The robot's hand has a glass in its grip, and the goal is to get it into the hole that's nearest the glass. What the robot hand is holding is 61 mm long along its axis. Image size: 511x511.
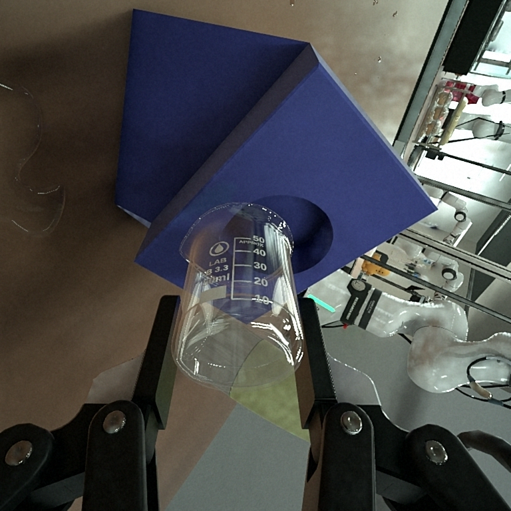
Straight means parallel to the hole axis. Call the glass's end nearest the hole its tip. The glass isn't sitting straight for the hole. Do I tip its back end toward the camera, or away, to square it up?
Away
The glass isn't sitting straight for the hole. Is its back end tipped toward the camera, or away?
Toward
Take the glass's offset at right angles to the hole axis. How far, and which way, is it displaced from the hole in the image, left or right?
18 mm left
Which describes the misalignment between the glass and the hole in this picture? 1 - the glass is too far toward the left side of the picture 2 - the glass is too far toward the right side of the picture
1
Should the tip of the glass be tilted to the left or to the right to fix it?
The tip should be tilted to the right.
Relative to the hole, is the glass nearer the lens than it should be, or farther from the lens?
Farther
